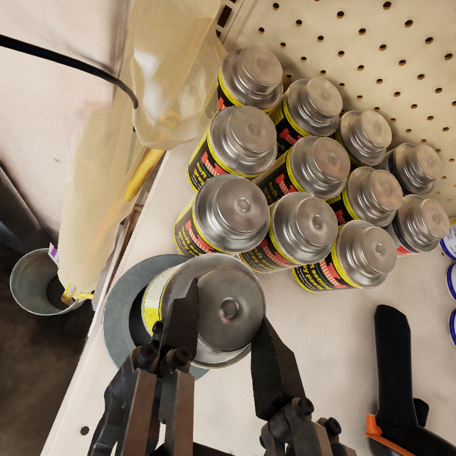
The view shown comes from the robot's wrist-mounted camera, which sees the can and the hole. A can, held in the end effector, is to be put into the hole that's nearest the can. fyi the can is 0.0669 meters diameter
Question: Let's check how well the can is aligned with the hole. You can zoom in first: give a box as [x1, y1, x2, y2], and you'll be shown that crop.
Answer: [30, 170, 250, 390]
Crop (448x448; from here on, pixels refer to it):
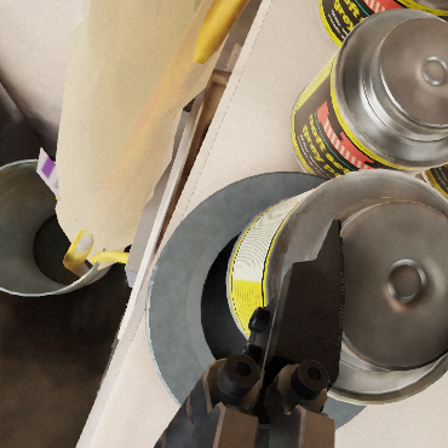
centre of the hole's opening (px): (289, 301)
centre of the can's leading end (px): (310, 276)
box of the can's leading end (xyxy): [225, 195, 385, 363]
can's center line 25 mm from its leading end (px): (327, 278)
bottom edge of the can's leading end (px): (305, 364)
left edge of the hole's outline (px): (200, 301)
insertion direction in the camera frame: [-0.39, 0.25, 0.89]
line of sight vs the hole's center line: 13°
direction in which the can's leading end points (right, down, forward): [-0.40, 0.21, 0.89]

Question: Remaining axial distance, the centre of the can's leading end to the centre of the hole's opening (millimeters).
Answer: Unclear from nearly end-on: about 0 to 25 mm. A side view would settle it.
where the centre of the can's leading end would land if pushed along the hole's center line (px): (308, 277)
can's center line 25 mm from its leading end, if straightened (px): (327, 275)

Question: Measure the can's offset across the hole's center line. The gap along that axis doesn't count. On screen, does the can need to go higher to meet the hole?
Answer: No

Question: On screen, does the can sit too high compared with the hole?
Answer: Yes

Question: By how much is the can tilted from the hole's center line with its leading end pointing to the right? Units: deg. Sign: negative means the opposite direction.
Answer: -1

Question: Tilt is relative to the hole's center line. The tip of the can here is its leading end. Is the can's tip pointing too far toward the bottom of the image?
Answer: No

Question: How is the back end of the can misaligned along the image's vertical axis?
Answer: Tilted down
